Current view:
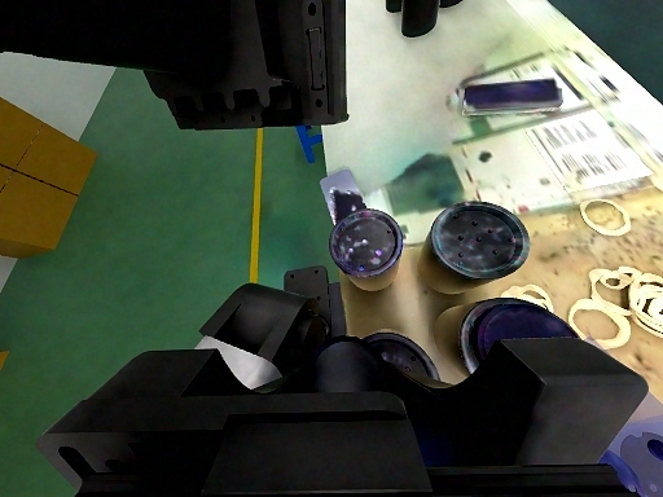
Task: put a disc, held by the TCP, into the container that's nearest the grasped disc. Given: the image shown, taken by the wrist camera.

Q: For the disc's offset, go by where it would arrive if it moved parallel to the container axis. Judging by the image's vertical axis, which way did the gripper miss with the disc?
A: Up

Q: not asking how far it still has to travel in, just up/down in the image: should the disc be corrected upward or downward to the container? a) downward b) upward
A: a

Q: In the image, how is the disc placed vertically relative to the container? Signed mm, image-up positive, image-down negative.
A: +5 mm

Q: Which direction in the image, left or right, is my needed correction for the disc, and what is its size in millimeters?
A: Right, 31 mm

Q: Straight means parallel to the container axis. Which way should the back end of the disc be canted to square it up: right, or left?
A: It should be canted left.
